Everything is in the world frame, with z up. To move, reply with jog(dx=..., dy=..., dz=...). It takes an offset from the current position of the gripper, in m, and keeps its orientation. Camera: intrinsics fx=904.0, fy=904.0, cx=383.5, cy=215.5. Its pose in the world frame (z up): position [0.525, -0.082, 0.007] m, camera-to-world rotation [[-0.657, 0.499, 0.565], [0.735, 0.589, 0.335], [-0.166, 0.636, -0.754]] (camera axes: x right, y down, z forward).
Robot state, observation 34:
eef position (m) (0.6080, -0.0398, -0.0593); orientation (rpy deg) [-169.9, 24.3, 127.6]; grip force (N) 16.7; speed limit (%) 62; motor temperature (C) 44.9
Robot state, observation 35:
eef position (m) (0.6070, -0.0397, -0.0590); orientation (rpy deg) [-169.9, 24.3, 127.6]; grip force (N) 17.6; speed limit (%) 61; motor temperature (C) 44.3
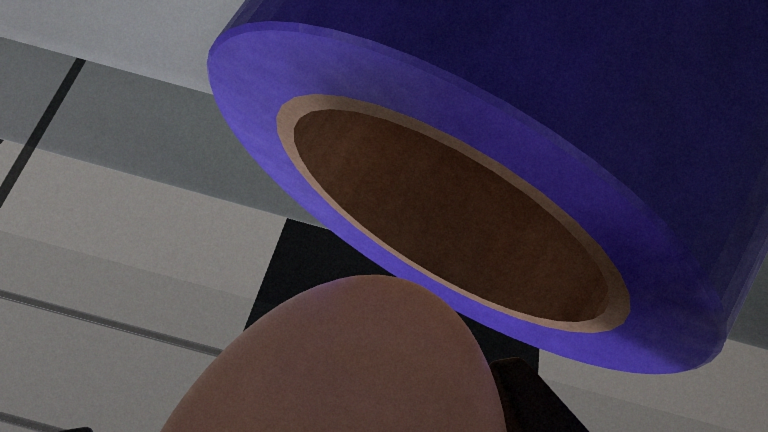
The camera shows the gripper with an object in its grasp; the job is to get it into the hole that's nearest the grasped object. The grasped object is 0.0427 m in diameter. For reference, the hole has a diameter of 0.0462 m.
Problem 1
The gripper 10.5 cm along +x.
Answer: jog(dx=0.1050, dy=0.0000, dz=0.0000)
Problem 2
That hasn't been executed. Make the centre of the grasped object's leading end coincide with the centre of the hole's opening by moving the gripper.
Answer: jog(dx=-0.0056, dy=-0.0008, dz=-0.0075)
